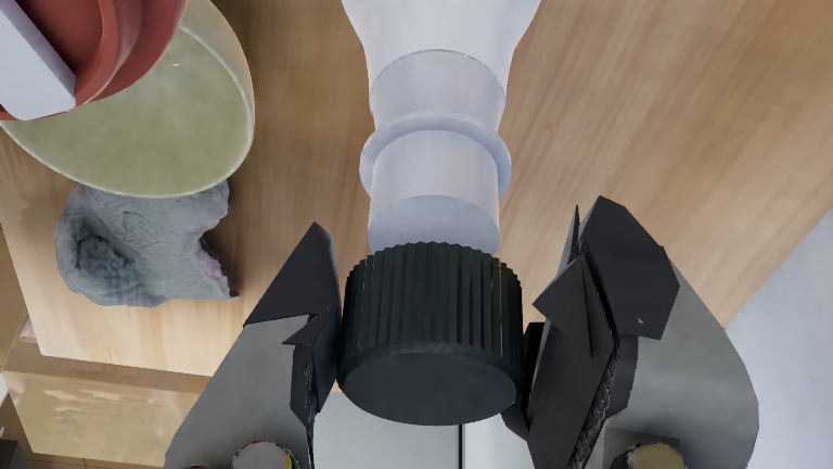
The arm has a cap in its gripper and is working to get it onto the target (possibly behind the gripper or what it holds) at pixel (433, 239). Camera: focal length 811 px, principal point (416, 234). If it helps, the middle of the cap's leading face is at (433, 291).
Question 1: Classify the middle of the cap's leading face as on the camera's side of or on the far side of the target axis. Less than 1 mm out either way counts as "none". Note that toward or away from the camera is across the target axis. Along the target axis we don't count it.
Camera's side
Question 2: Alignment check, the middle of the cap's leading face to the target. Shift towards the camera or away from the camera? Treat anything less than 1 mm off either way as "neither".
Away
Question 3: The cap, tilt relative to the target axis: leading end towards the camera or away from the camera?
Towards
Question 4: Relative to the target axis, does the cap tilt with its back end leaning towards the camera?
No
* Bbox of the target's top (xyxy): [367, 194, 499, 279]
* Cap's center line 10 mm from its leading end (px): (431, 341)
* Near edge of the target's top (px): (434, 194)
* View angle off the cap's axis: 59°
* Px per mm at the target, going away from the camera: 3.2
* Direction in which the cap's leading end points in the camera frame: [0.04, -0.81, 0.58]
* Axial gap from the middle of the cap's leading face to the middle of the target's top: 16 mm
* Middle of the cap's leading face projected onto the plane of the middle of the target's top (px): (435, 222)
